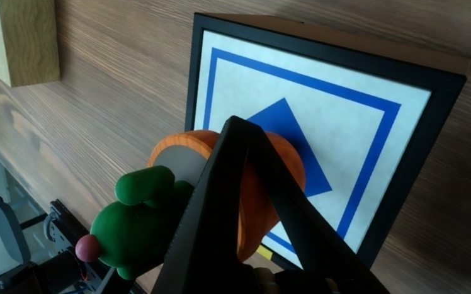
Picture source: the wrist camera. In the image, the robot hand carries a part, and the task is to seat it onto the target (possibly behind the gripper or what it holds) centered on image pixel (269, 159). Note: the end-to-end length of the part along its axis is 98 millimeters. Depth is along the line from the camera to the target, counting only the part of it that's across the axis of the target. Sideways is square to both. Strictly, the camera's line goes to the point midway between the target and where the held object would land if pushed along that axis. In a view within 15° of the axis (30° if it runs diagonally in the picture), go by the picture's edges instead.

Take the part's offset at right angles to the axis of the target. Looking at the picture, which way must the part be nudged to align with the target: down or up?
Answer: Up
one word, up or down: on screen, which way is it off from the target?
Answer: down
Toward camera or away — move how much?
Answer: 5.3 mm away from the camera.
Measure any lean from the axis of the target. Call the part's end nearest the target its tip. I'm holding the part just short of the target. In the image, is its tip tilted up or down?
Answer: Down
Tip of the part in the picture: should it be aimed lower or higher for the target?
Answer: higher
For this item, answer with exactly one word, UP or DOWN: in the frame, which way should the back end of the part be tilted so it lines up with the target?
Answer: DOWN
